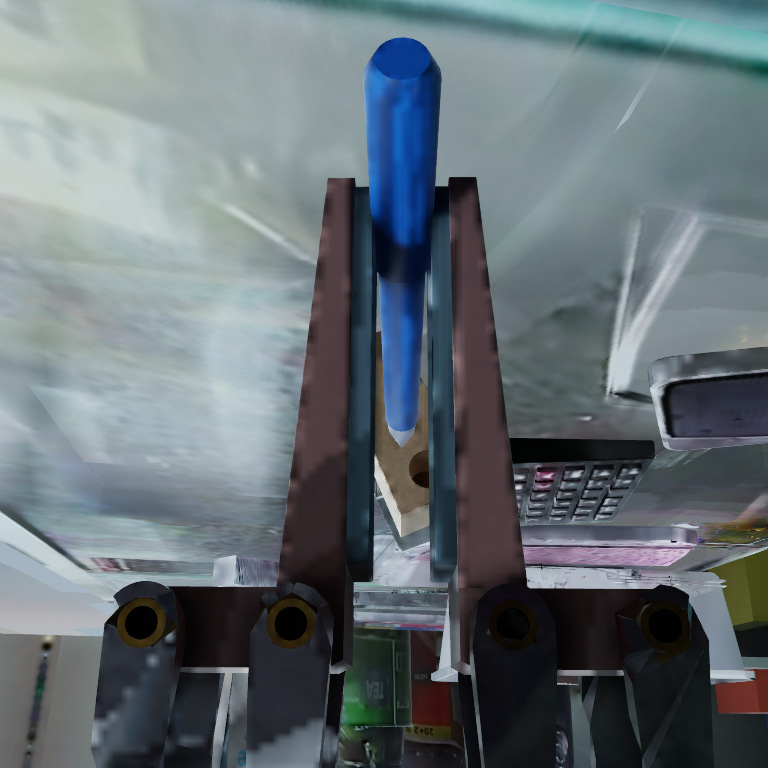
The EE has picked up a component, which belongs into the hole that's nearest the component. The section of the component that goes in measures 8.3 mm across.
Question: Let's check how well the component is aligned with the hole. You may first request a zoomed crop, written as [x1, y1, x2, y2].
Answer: [330, 400, 490, 560]
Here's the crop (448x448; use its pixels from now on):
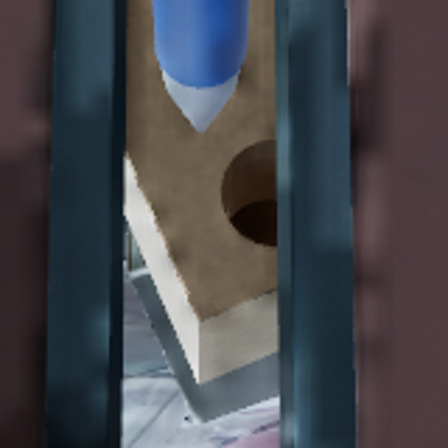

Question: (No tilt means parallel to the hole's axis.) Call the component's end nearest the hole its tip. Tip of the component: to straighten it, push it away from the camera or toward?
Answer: Away

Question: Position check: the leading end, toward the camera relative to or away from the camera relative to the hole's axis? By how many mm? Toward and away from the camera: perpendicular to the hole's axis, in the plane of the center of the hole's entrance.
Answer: Toward, 5 mm

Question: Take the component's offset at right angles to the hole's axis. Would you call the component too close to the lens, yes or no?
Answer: Yes
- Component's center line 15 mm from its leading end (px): [201, 73]
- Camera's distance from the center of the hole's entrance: 26.9 cm
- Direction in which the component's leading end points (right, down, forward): [0.02, 0.41, 0.91]
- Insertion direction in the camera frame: [0.02, 0.38, 0.93]
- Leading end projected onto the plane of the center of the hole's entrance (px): [201, 233]
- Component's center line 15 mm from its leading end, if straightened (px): [200, 78]
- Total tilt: 1.8 degrees
